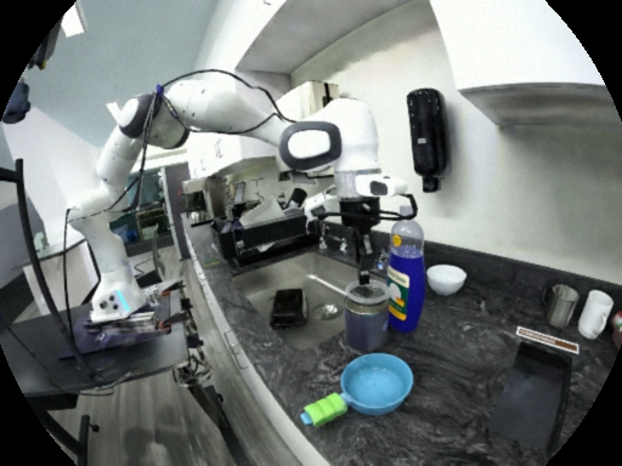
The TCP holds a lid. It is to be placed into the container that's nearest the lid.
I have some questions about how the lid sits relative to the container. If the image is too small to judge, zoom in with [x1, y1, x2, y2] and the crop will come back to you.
[280, 220, 410, 350]
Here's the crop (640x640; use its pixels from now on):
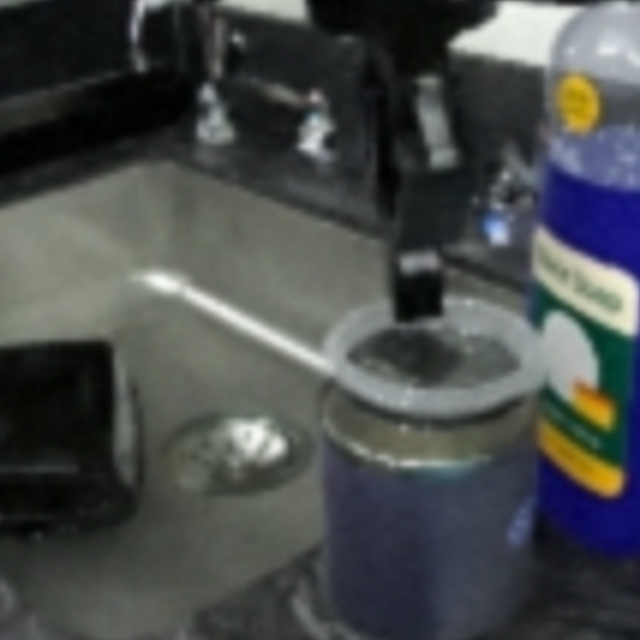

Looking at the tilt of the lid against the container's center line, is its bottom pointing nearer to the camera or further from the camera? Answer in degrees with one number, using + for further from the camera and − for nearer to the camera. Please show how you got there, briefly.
If it were straight, the lid would be seen about 58° from end-on
It's seen about 60° from end-on
Its top leans 60 - 58 = 2° further from the camera, so its bottom points nearer to the camera
Answer: -2
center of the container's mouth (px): [430, 398]
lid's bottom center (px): [434, 382]
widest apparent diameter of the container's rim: 207 px
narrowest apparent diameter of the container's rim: 112 px
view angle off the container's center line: 57°
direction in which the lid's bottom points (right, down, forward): [0.05, 0.97, 0.24]

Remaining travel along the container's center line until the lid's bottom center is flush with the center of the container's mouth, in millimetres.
Can't tell exactly at this size: about 0 to 30 mm. A closer look would settle it.
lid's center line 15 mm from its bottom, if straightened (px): [434, 350]
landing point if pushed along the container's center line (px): [434, 389]
